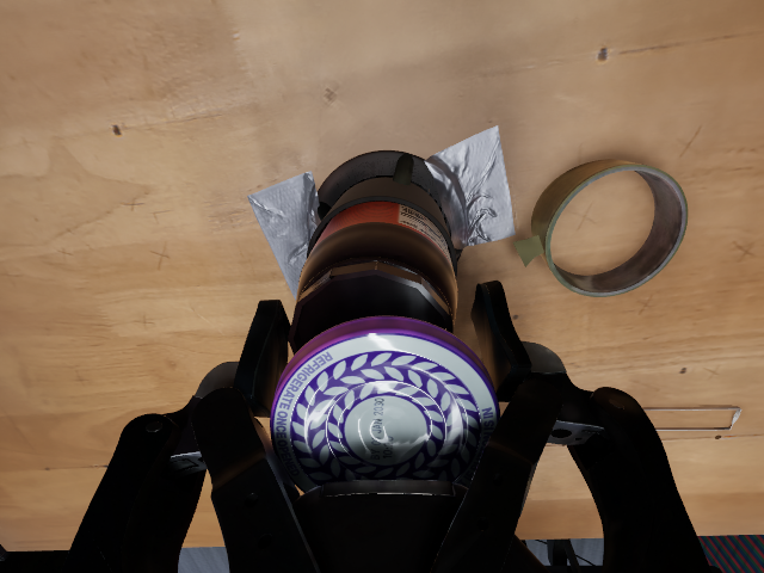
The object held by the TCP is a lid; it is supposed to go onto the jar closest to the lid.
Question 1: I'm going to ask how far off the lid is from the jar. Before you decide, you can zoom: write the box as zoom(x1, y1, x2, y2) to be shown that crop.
zoom(270, 223, 620, 573)
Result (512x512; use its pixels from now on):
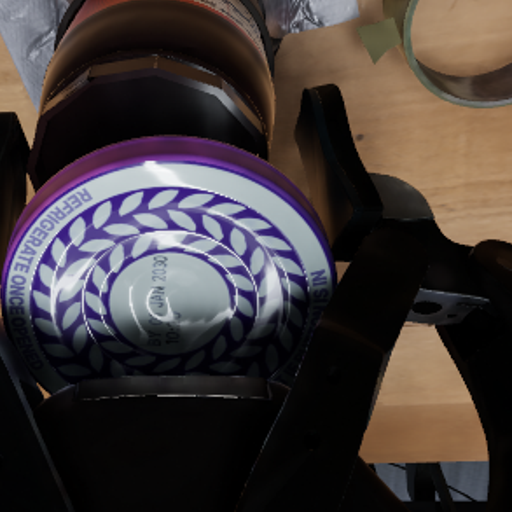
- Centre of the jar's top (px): (147, 179)
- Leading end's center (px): (169, 283)
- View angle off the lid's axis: 38 degrees
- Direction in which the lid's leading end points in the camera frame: [-0.01, -0.32, 0.95]
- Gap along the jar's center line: 27.5 mm
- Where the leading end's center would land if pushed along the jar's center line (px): (174, 200)
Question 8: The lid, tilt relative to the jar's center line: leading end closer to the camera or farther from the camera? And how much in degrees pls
8 degrees farther
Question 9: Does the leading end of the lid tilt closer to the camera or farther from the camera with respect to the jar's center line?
Farther
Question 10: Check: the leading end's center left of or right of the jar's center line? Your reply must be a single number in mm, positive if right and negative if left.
+7.1
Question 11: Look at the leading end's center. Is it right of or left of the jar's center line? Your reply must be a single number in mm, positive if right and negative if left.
+7.1
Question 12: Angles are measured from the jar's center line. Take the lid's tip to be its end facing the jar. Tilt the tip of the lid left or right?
Right
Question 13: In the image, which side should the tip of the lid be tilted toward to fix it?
Right
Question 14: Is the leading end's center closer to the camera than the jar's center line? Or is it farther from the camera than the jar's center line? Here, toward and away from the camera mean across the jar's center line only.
Farther
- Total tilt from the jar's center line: 8 degrees
